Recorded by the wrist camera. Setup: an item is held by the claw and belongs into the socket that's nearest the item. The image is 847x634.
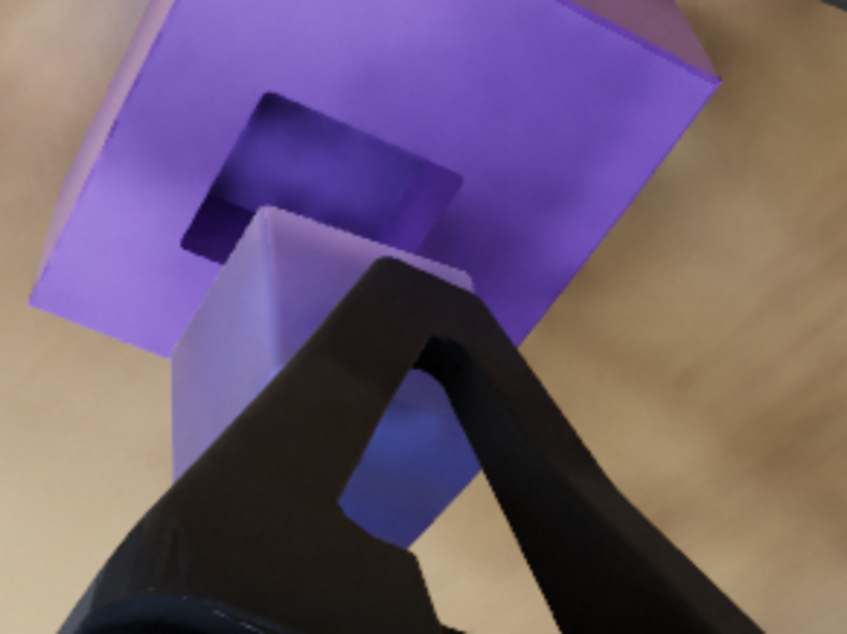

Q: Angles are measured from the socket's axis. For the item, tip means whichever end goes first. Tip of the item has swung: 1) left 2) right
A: 1

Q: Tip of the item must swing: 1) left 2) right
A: 2

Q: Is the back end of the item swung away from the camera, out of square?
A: Yes
